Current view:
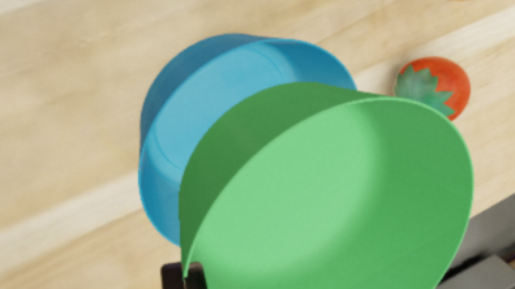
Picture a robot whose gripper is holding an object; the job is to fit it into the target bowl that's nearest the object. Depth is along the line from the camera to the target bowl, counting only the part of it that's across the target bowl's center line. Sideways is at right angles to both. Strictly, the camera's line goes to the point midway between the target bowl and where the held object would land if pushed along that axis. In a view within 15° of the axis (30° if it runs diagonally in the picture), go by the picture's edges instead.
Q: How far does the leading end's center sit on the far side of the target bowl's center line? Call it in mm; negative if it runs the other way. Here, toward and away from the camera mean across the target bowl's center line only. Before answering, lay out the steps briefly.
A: Leading end at (280, 180), target bowl at (259, 155)
Gap along the axis ≈ 19.8 mm
Pushed straight in, it lands at (260, 157)
Its miss has a component of 1.5 px away from the camera
Scale that way ≈ 1.52 px/mm
Offset = 1.5 / 1.52 = 1.0 mm
Answer: +1.0
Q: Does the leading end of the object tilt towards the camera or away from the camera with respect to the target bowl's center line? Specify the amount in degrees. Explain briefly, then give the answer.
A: Leading end at (280, 180)
30 mm back along its center line: (317, 222)
If it were straight, that would be at (318, 224)
The difference has a component of 2.8 px towards the camera
At about 1.62 px/mm, that's 2.8 / 1.62 = 1.7 mm
Its tail end leans asin(1.7 / 30) = 3° that way, so its leading end points away from the camera
Answer: 3 degrees away
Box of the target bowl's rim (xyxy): [142, 42, 358, 252]
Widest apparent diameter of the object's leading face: 214 px
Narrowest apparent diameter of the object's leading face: 161 px
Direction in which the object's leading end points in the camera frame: [-0.35, -0.33, 0.88]
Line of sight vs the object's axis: 44 degrees
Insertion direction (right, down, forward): [-0.38, -0.37, 0.85]
